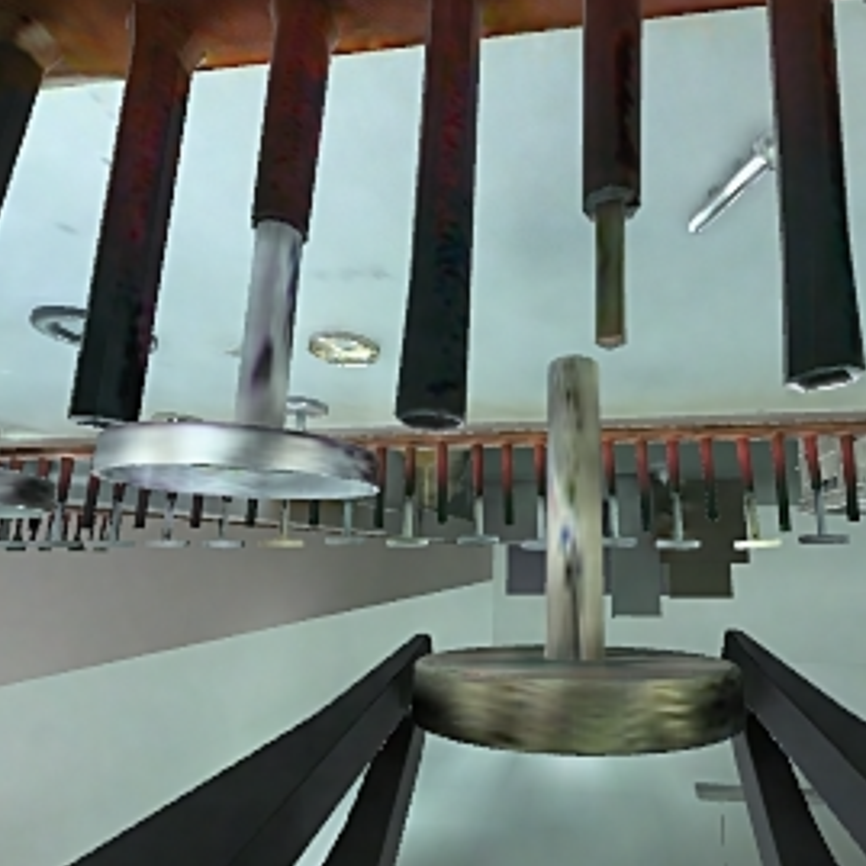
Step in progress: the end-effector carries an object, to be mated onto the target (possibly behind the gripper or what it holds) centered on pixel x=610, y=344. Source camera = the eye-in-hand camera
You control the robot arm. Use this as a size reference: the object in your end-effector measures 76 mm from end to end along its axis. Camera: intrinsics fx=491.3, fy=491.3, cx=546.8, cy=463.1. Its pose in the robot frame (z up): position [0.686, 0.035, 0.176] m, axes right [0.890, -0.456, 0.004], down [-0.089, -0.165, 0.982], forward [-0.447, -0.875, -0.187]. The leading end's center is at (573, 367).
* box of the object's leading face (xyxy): [548, 355, 599, 378]
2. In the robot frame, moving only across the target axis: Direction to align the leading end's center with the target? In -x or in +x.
+x
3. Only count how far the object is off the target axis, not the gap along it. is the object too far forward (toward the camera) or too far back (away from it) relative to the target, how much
too far forward, 6.0 mm
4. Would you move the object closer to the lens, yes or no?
No
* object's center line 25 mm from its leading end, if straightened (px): (575, 467)
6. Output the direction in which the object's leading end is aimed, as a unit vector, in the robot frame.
[-0.03, -0.08, -1.00]
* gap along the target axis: 8.3 mm
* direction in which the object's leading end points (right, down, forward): [0.01, -0.96, 0.27]
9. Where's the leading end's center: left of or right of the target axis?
left
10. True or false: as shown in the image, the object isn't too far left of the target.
False
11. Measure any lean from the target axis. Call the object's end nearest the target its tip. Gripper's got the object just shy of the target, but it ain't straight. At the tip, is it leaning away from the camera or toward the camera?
Away
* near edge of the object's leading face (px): (572, 355)
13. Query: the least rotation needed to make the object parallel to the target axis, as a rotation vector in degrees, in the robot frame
[5, -1, 0]
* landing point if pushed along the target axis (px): (573, 335)
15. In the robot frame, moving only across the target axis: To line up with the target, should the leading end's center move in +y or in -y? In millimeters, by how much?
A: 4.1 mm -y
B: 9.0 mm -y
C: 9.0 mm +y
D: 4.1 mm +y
B
